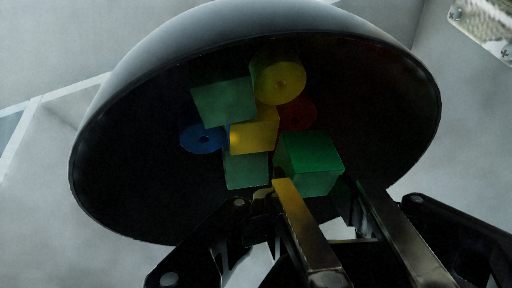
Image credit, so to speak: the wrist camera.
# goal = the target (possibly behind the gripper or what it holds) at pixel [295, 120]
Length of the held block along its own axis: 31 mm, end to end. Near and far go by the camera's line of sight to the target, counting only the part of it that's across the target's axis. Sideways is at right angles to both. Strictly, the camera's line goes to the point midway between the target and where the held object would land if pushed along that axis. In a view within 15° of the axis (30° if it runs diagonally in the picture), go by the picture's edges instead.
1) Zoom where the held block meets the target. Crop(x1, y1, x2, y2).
crop(220, 90, 370, 240)
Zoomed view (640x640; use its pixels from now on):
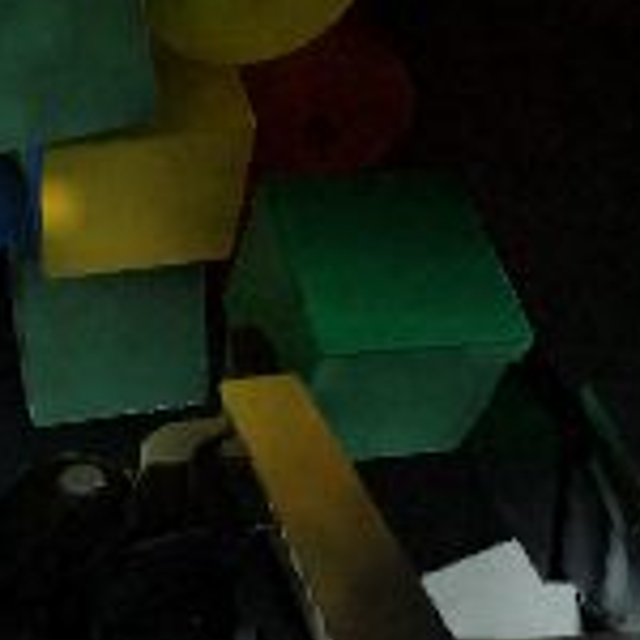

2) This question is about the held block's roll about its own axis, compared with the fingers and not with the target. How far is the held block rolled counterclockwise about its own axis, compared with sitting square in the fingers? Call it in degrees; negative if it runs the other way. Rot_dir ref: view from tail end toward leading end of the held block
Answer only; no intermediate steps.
-9

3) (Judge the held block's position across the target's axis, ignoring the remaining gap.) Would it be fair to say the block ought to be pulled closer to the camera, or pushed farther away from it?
pulled

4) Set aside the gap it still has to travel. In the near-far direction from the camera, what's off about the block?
It's too far from the camera.

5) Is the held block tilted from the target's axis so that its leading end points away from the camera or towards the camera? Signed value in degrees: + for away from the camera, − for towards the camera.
1

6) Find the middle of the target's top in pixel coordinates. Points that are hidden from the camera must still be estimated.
[320, 130]

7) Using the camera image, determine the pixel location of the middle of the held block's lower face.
[332, 237]

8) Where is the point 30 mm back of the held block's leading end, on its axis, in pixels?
[391, 399]

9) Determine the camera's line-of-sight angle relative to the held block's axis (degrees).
55°

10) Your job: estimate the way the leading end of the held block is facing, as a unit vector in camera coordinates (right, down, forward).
[-0.18, -0.77, 0.61]

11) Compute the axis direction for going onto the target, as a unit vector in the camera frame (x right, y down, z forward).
[-0.19, -0.77, 0.60]

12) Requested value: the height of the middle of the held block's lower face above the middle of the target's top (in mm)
16.4 mm

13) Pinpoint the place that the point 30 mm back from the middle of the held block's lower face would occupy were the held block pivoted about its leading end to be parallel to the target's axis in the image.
[393, 400]

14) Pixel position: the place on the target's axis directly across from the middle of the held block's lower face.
[350, 207]

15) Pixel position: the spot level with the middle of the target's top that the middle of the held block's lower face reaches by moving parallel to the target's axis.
[304, 161]
